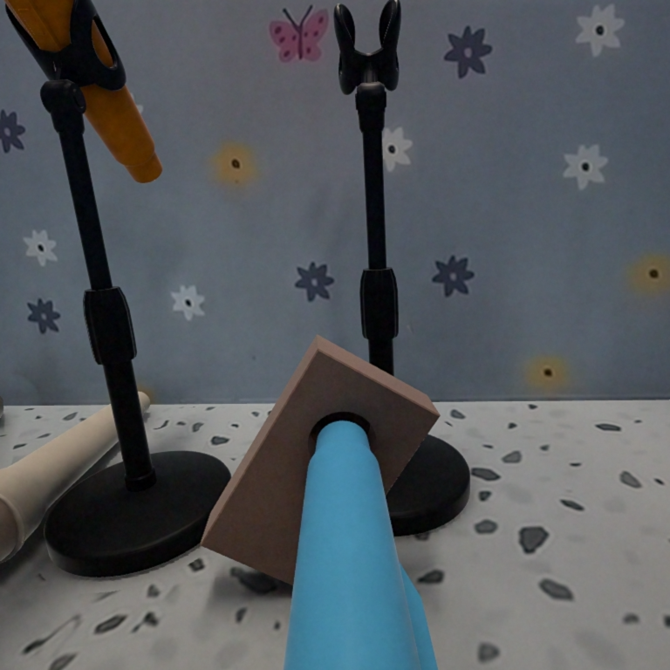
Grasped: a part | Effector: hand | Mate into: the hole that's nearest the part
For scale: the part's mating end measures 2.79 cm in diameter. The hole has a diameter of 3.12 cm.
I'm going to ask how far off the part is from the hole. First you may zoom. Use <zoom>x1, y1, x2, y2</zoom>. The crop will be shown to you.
<zoom>200, 330, 540, 670</zoom>
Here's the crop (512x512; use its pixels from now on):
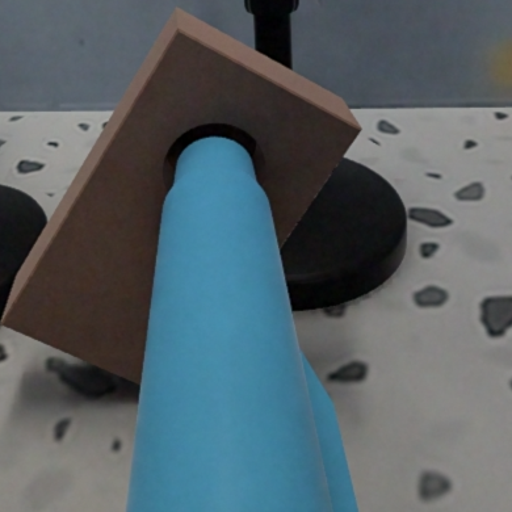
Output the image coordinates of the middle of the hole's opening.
(214, 170)
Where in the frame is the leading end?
(214, 167)
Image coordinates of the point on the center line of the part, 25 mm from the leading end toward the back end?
(216, 221)
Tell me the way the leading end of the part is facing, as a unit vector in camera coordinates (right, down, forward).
[-0.01, -0.34, 0.94]
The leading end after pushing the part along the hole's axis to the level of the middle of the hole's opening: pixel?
(214, 165)
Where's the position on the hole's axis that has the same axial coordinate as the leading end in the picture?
(214, 172)
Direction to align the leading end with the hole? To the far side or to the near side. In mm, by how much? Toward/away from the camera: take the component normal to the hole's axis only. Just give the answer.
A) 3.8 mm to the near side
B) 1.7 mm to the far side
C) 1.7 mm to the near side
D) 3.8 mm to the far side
B
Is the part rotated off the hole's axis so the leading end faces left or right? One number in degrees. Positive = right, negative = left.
4
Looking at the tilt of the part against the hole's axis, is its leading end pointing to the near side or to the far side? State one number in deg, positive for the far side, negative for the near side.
-5
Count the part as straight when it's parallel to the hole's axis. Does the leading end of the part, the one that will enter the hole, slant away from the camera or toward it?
toward
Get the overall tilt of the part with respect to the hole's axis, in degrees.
6
